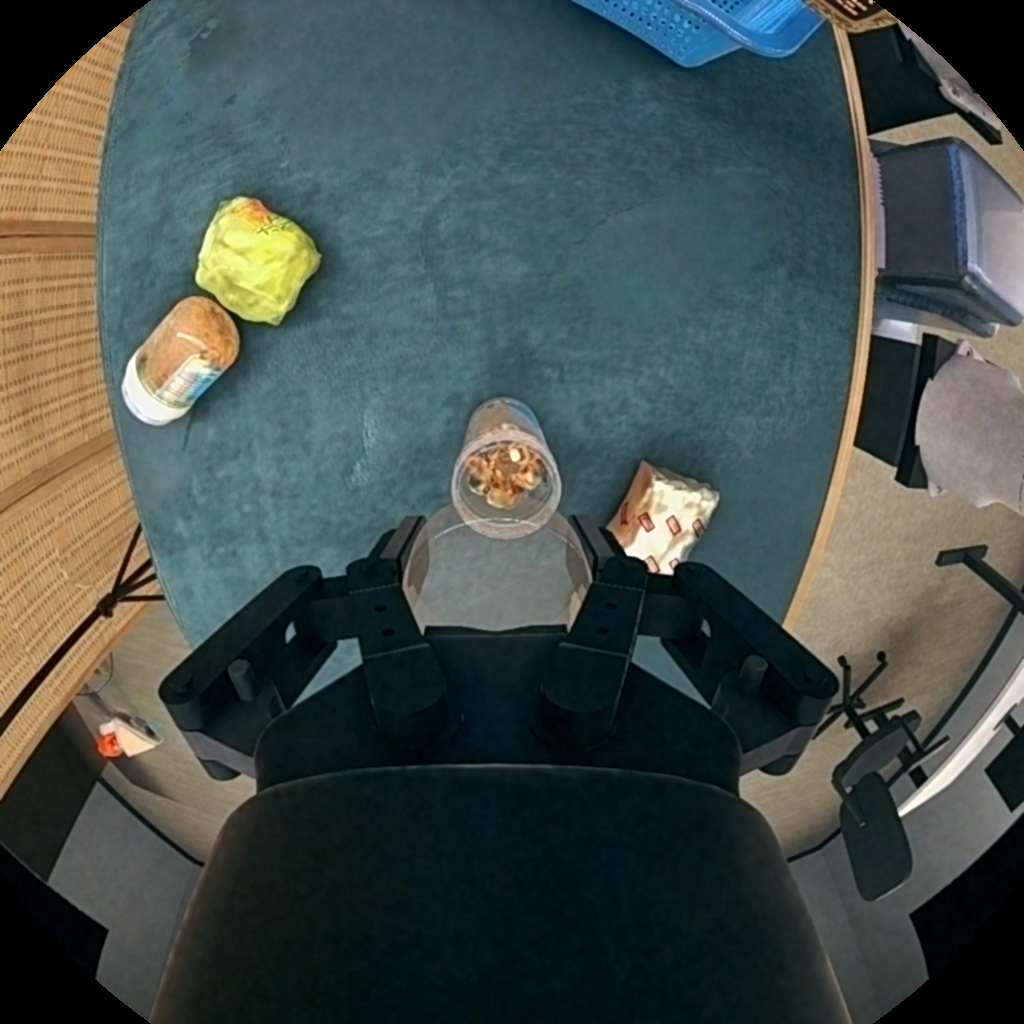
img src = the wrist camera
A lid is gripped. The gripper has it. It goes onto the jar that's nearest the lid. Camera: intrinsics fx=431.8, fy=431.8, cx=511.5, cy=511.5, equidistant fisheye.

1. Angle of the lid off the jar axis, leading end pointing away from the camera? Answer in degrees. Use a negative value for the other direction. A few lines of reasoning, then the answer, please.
If it were straight, the lid would be seen about 34° from end-on
It's seen about 34° from end-on
Its back end leans 34 - 34 = 0°
Final answer: 0
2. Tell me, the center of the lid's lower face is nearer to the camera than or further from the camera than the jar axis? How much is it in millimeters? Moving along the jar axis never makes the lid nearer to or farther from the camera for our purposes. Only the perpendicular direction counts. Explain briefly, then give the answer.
Leading end at [497, 572], jar at [506, 490]
Gap along the axis ≈ 86.3 mm
Pushed straight on, it lands at [496, 474]
Its miss has a component of 17.0 px nearer to the camera
Scale that way ≈ 1.88 px/mm
Offset = 17.0 / 1.88 = 9.0 mm
Final answer: 9.0 mm nearer
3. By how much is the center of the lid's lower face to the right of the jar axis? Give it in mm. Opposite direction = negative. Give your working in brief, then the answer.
Leading end at [497, 572], jar at [506, 490]
Gap along the axis ≈ 86.3 mm
Pushed straight on, it lands at [496, 474]
Its miss has a component of 8.9 px to the left
Scale that way ≈ 2.03 px/mm
Offset = 8.9 / 2.03 = 4.4 mm
Final answer: -4.4
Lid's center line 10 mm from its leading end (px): [497, 592]
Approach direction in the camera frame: [-0.03, -0.43, 0.90]
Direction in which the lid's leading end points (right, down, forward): [-0.04, -0.44, 0.90]
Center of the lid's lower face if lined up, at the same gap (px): [512, 595]
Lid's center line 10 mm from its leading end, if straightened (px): [497, 591]
